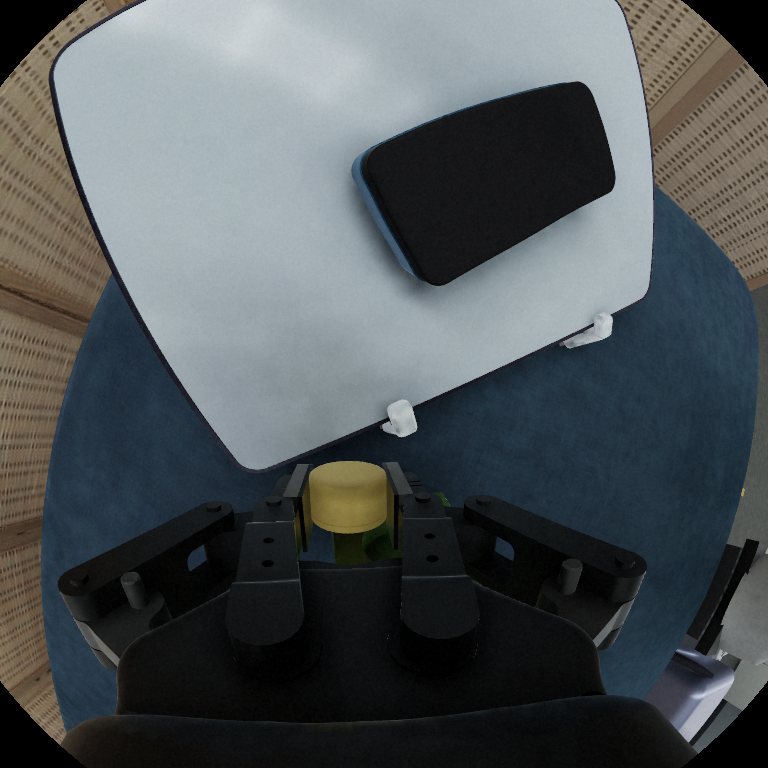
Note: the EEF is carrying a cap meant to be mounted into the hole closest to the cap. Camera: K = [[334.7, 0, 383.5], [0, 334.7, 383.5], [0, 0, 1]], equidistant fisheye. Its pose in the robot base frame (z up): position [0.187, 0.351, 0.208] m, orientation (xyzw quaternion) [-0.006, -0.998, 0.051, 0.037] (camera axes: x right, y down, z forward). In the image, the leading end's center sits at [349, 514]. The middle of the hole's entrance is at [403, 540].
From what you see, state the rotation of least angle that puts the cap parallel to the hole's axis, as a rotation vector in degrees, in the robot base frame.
[-14, 0, 0]
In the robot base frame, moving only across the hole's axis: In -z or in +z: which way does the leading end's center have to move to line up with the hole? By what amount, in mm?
5.4 mm +z
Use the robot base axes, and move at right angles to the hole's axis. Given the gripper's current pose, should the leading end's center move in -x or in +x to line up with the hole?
-x
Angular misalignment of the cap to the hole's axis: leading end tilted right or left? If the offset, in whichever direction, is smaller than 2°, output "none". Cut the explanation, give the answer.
none
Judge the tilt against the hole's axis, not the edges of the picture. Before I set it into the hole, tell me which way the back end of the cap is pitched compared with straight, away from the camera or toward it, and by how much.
Away from the camera by 14°
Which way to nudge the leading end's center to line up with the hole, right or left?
Right
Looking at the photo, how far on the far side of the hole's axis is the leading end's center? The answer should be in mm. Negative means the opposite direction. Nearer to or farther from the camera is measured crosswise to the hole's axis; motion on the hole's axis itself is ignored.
4.7
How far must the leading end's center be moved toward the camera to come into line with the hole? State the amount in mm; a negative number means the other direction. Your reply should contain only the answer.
4.7
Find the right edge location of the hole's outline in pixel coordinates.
[443, 539]
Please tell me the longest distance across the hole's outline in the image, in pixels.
82
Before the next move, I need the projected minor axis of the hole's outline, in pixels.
57
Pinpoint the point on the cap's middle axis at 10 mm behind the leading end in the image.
[348, 492]
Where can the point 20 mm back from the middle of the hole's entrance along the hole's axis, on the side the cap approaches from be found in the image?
[405, 505]
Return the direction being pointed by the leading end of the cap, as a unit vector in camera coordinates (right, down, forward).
[0.00, 0.99, 0.10]
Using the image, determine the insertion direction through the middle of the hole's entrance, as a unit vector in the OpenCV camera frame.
[-0.02, 0.94, 0.33]
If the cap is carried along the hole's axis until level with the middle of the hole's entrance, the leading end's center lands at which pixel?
[350, 532]
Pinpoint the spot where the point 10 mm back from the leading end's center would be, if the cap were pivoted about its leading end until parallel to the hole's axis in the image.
[348, 495]
